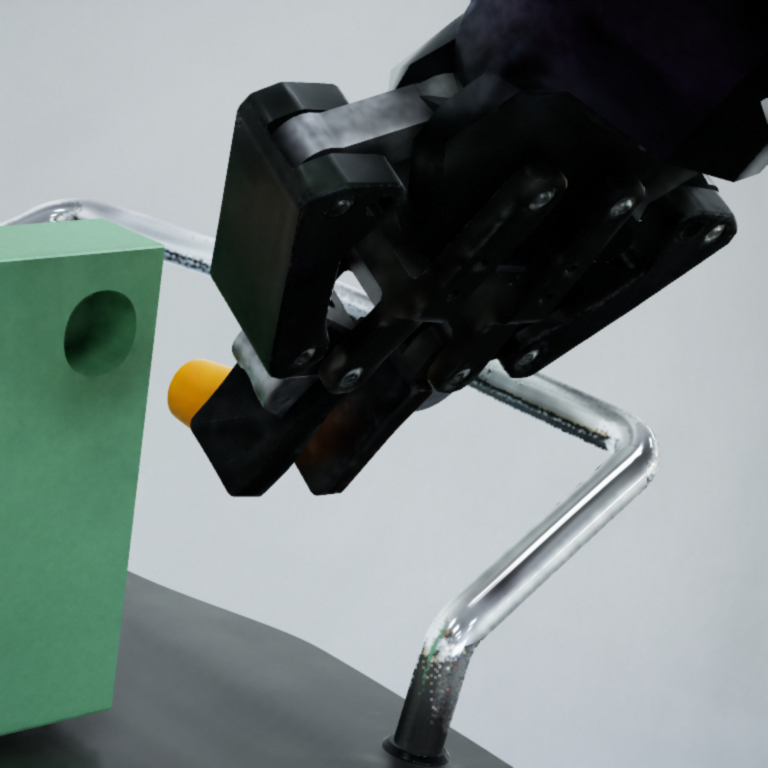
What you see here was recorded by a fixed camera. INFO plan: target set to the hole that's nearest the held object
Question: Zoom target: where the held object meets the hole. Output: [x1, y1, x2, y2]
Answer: [60, 220, 300, 460]
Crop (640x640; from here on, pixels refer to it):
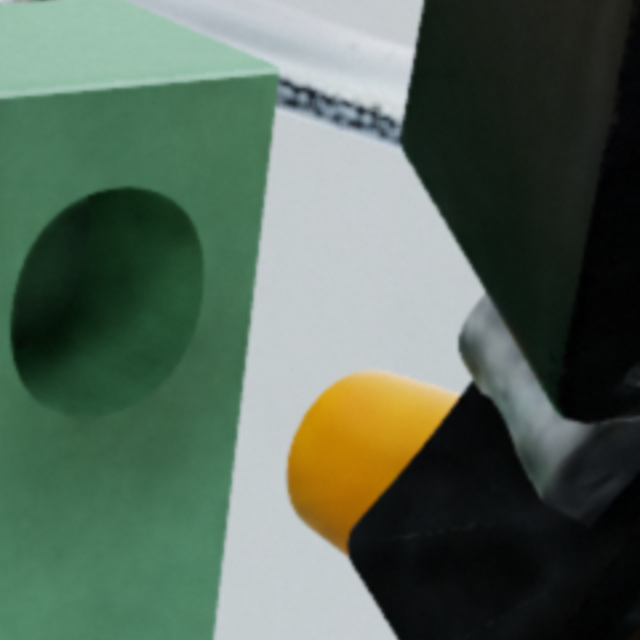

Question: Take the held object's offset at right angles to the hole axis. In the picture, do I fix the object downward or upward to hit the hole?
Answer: Fix it upward in the picture.

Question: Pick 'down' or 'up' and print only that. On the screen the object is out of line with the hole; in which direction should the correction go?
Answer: up

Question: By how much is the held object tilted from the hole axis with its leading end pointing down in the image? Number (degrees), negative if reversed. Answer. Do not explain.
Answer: -0.7

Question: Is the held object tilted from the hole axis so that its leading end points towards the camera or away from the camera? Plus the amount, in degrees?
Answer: Towards, 1.5 degrees

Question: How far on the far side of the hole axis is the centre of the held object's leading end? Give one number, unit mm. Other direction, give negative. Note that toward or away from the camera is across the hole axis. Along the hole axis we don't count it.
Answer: 5.5

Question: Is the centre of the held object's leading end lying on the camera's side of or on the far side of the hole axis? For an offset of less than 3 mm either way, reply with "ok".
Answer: Far side

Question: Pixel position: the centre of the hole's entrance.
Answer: (108, 302)

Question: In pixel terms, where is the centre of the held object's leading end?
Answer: (351, 451)

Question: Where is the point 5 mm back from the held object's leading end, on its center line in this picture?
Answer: (389, 470)

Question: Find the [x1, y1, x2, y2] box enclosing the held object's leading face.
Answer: [281, 366, 420, 535]

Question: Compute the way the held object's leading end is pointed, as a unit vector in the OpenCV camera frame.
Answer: [-0.69, -0.32, 0.65]

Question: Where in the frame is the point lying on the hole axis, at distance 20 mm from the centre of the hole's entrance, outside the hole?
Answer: (250, 371)

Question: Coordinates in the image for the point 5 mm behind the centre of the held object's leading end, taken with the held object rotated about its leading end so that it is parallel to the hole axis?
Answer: (388, 469)

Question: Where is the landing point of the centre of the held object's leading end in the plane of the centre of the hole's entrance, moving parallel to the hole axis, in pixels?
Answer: (139, 348)
